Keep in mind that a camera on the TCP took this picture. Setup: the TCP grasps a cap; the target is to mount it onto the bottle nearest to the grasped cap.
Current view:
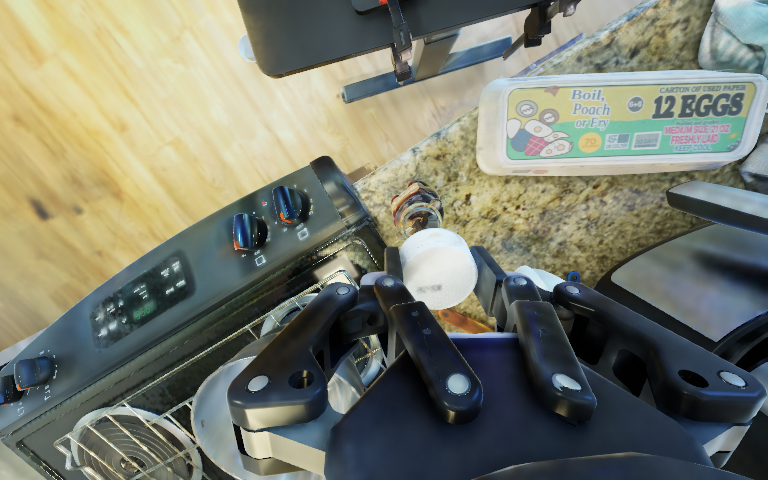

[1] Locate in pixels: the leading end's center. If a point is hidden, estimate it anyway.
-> (433, 260)

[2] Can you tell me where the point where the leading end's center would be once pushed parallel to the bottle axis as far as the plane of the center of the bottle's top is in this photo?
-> (418, 217)

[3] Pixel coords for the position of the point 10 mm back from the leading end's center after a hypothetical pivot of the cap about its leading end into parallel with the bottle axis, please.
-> (435, 267)

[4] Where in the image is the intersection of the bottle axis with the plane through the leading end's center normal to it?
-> (439, 275)

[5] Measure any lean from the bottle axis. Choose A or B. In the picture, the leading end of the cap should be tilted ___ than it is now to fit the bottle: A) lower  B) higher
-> A

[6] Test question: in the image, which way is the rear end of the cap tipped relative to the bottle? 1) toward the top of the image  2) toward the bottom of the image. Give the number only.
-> 2

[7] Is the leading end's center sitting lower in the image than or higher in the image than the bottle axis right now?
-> higher

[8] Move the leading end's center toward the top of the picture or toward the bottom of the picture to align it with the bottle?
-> down

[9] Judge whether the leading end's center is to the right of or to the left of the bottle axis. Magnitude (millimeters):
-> 4 mm left

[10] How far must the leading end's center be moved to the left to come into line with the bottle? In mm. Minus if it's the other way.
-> -4
